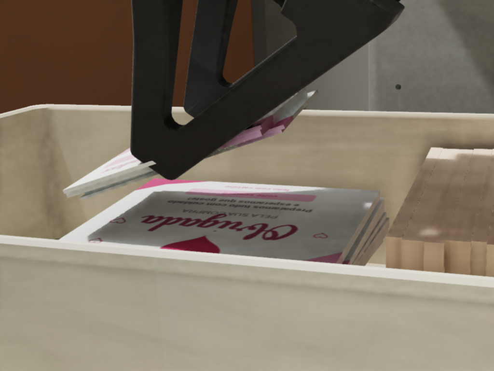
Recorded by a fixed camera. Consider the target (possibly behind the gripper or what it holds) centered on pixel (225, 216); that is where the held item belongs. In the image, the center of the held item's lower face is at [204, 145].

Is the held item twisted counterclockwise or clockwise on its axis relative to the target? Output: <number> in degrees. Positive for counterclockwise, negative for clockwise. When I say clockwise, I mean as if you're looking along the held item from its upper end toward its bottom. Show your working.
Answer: Across its bottom, its midline runs from [114, 175] to [306, 112]
Matched to the target, that would run from [114, 175] to [306, 112]
So it's rolled about 0°
Answer: 0
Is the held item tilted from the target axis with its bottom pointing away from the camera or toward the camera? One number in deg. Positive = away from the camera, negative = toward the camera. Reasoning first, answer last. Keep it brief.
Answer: If it were straight, the held item would be seen about 76° from end-on
It's seen about 82° from end-on
Its upper end leans 82 - 76 = 6° away from the camera, so its bottom points toward the camera
Answer: -6
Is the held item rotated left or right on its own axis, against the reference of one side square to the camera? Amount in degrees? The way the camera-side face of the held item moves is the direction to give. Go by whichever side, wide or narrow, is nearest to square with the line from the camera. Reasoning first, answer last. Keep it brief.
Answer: Across its bottom, its midline runs from [114, 175] to [306, 112]
Square to the camera, that would run from [100, 188] to [308, 103]
So it's rolled about 26° left
Answer: left, 26°
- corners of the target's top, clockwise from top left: [45, 247], [153, 176], [381, 189], [330, 273]
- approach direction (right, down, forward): [0.05, 0.95, 0.29]
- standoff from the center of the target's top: 21.8 mm
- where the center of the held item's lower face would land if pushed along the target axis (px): [209, 214]
